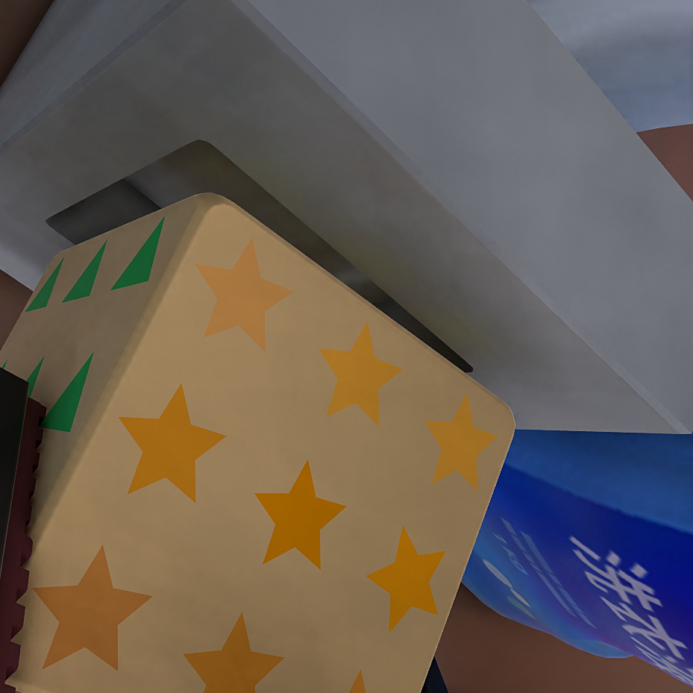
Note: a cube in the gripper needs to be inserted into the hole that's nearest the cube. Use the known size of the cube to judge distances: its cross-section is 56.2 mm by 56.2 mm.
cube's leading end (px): (267, 322)
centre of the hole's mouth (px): (241, 290)
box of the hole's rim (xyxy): [42, 136, 478, 381]
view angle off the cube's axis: 72 deg
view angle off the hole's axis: 67 deg
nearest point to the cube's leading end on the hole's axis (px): (223, 326)
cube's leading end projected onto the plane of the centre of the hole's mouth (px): (286, 283)
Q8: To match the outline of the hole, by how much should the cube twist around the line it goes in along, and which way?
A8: Clockwise, 2°.
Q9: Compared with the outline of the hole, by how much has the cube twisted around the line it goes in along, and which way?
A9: Anticlockwise, 2°.
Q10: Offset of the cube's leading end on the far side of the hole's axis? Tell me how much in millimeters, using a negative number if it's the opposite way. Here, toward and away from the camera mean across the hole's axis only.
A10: -10.2
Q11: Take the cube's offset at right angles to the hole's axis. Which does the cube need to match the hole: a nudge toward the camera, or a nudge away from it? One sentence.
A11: It needs a nudge away from the camera.
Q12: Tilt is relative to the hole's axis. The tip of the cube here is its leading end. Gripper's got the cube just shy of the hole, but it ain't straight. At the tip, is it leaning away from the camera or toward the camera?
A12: Toward
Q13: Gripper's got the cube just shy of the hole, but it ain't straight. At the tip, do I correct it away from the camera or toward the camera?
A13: Away
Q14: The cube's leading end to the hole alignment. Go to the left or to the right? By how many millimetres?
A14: left, 6.0 mm
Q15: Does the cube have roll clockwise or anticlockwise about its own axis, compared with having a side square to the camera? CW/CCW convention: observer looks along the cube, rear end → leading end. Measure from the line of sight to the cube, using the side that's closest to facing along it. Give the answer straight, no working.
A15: clockwise
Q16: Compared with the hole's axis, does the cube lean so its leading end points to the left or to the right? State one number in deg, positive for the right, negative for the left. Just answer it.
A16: -1
